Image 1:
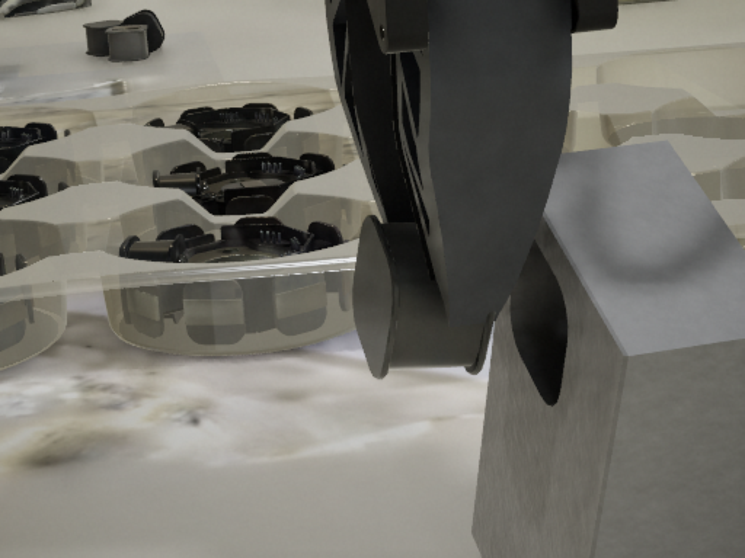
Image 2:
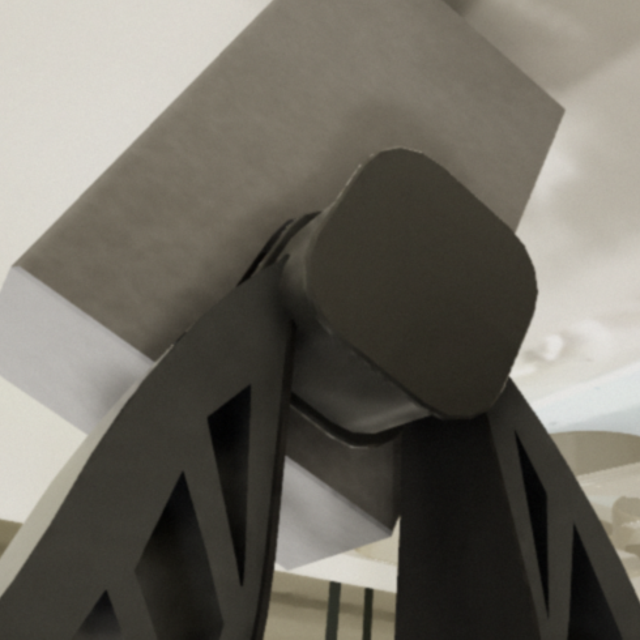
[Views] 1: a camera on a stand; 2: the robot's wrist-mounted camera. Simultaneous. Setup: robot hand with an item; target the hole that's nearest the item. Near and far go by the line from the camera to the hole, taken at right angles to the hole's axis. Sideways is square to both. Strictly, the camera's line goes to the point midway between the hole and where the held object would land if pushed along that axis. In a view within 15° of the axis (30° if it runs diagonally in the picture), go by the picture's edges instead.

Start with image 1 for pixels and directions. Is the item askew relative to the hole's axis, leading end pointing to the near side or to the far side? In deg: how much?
1° to the far side
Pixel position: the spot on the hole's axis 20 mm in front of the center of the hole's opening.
[441, 332]
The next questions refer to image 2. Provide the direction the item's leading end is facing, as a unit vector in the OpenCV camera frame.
[-0.53, 0.33, 0.78]
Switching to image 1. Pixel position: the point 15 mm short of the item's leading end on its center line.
[402, 295]
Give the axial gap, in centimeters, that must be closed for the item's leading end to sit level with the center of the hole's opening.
1.42 cm
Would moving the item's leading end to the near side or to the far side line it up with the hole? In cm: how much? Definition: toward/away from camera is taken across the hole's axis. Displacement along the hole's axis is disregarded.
0.88 cm to the far side
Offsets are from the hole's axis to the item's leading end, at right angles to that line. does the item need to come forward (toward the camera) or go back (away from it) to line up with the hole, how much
back, 8.8 mm
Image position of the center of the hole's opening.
[537, 318]
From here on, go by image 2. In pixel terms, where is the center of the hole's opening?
[335, 319]
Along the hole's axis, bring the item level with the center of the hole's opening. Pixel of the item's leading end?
[292, 364]
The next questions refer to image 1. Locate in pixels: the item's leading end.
[477, 292]
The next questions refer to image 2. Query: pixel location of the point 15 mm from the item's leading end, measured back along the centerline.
[403, 292]
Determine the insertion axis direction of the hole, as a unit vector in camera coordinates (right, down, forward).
[-0.52, 0.42, 0.74]
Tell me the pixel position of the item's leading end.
[340, 328]
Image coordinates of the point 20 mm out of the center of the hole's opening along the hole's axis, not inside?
[407, 263]
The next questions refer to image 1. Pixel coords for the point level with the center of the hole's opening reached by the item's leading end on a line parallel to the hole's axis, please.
[547, 282]
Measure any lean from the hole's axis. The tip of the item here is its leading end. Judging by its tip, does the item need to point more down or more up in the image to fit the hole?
up
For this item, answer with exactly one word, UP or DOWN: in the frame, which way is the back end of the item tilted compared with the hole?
UP
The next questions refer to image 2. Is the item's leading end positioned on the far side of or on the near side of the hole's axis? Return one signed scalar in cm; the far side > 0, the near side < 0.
-1.10
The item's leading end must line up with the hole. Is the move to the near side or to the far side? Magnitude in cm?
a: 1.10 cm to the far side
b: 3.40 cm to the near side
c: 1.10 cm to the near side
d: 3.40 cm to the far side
a
